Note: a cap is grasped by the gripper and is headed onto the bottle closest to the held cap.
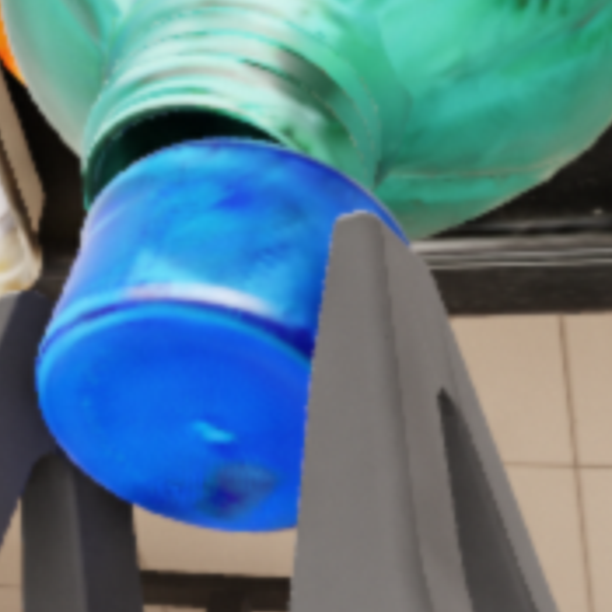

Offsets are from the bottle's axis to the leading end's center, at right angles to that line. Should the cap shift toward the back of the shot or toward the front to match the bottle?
Toward the front
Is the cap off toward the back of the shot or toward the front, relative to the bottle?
Toward the back
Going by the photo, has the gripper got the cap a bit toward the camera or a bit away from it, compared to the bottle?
A bit away from the camera, 4.2 mm.
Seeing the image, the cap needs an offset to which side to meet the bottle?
The left
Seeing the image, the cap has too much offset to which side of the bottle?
The right
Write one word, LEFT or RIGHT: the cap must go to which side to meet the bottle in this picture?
LEFT
